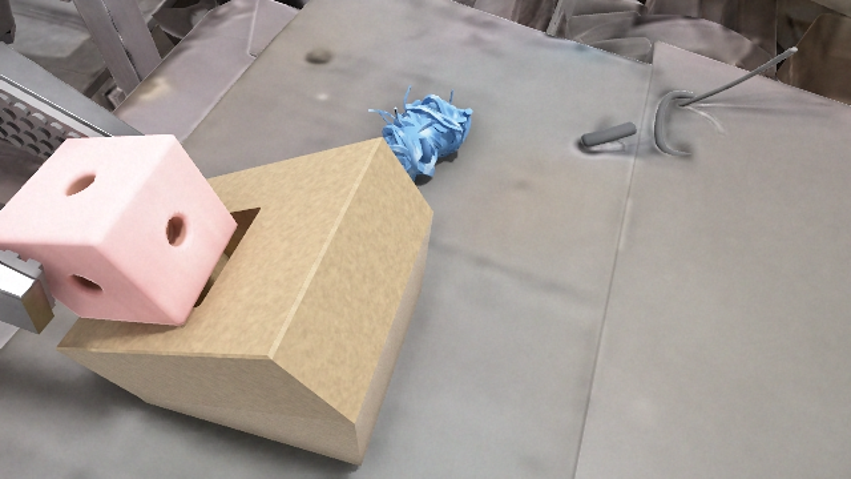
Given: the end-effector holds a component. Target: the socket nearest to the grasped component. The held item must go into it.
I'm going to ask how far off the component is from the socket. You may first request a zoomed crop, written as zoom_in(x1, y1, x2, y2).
zoom_in(0, 90, 370, 460)
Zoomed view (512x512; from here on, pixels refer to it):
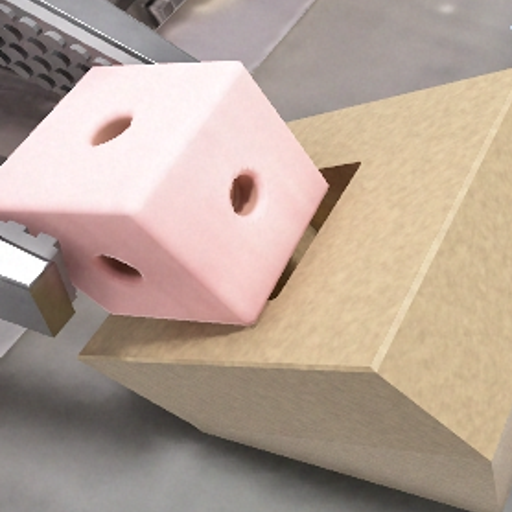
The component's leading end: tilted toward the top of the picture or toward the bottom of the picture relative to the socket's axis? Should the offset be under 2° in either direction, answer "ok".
down
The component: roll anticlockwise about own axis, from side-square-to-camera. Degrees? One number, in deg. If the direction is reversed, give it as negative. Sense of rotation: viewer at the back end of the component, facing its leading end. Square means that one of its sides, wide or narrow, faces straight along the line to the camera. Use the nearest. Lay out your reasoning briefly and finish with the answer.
Across its leading end, its midline runs from [180, 322] to [265, 184]
Square to the camera, that would run from [150, 308] to [295, 194]
So it's rolled about 31° anticlockwise
So: 31
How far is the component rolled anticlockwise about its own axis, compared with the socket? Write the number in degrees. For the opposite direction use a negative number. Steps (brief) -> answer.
Across its leading end, its midline runs from [180, 322] to [265, 184]
Matched to the socket, that would run from [174, 321] to [271, 185]
So it's rolled about 5° anticlockwise
So: 5
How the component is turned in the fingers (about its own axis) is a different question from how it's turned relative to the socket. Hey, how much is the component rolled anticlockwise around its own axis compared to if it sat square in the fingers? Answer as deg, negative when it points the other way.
7
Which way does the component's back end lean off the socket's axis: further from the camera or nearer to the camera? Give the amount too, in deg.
nearer, 15°
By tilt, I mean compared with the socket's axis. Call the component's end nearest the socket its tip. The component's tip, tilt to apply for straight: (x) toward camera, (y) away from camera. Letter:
x
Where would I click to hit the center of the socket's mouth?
[268, 231]
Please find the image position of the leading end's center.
[225, 248]
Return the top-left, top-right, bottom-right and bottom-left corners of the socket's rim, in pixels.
[262, 178], [363, 160], [275, 300], [172, 303]
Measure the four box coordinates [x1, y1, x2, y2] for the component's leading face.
[110, 183, 333, 328]
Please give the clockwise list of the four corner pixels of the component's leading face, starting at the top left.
[201, 183], [333, 185], [256, 328], [110, 316]
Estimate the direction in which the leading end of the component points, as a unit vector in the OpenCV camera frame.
[0.21, 0.64, 0.74]
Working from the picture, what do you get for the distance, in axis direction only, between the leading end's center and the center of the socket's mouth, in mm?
4.3 mm
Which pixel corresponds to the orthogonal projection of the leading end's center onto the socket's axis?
[250, 217]
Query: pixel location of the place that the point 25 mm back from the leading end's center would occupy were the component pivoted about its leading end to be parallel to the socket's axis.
[100, 150]
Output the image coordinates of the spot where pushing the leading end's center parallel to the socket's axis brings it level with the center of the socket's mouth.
[244, 263]
